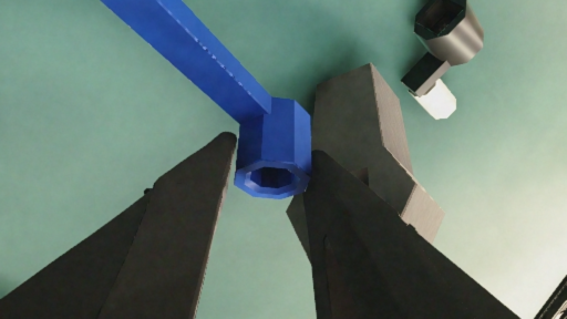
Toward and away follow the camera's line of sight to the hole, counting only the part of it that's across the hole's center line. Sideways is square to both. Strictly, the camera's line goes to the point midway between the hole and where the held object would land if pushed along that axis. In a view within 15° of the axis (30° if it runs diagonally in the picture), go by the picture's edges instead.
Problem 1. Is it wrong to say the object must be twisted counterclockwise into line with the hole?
Yes
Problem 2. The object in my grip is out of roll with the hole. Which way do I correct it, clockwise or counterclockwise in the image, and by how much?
Clockwise, by 4.9°.
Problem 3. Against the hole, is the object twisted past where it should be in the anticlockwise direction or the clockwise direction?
anticlockwise
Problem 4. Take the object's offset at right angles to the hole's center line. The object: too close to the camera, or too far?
Too close
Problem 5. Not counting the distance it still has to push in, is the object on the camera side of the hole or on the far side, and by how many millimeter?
On the camera side, 5.3 mm.
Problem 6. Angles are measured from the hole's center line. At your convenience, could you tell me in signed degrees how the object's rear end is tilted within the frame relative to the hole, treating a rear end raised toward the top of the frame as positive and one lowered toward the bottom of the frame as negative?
+2.5°
